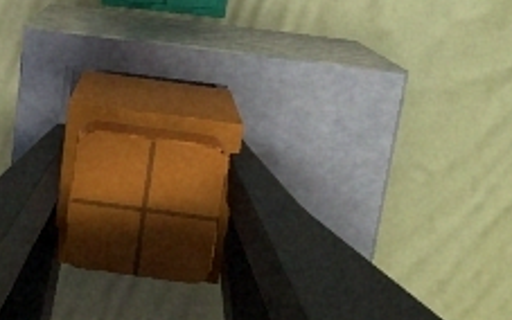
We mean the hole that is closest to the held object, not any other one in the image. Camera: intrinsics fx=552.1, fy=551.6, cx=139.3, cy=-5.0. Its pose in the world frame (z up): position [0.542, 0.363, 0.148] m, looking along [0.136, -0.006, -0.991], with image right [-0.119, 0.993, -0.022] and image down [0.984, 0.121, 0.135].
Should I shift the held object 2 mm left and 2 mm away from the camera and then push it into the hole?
Yes. It's already straight, so go ahead.
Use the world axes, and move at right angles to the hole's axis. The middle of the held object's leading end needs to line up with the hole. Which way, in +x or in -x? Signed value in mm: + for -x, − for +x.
-2
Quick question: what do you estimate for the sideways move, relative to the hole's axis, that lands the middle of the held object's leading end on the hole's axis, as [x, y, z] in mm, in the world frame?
[1.8, -2.1, 0.0]
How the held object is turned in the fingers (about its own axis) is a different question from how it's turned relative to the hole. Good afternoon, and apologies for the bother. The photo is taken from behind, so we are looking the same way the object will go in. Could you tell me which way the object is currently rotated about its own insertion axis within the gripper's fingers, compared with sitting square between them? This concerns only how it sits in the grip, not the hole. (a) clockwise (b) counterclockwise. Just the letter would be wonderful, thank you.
a
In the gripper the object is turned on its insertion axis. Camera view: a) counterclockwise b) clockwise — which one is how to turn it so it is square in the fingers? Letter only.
a
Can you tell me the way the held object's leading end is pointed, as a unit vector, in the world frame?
[-0.03, 0.01, -1.00]
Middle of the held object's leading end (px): (147, 149)
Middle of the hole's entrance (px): (136, 153)
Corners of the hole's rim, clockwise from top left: (65, 65), (227, 85), (205, 237), (49, 218)
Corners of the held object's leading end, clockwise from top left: (82, 70), (230, 89), (208, 226), (67, 207)
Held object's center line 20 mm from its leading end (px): (144, 198)
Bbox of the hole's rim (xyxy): [49, 65, 227, 237]
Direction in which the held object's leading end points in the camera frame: [0.03, -0.16, 0.99]
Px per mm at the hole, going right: 4.5
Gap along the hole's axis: 2 mm
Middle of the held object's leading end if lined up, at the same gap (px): (136, 156)
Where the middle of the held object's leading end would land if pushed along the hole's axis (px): (147, 146)
